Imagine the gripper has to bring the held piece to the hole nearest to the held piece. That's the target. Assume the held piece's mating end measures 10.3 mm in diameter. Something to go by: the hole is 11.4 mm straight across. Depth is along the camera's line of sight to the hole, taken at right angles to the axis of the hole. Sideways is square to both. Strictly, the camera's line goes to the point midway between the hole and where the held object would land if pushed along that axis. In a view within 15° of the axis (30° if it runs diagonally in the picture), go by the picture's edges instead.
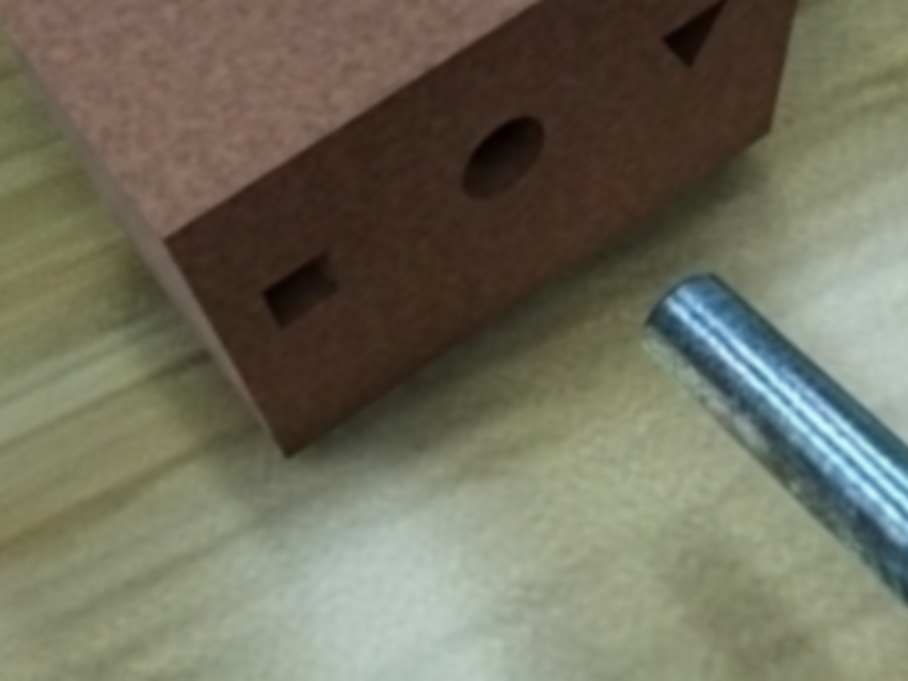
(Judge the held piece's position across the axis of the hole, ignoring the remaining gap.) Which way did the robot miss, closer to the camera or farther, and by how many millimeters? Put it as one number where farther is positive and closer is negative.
-2 mm

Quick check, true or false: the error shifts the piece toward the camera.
True

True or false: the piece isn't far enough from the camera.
True

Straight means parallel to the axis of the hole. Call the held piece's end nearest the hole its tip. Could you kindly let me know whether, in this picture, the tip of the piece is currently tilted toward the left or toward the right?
The tip is tilted toward the left.

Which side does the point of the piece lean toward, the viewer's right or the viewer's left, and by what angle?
The viewer's left, 3°

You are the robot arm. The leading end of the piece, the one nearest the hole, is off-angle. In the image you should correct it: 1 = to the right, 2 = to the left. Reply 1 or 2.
1

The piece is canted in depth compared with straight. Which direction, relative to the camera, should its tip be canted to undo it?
Toward the camera

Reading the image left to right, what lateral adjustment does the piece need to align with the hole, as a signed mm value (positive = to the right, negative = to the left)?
-2 mm
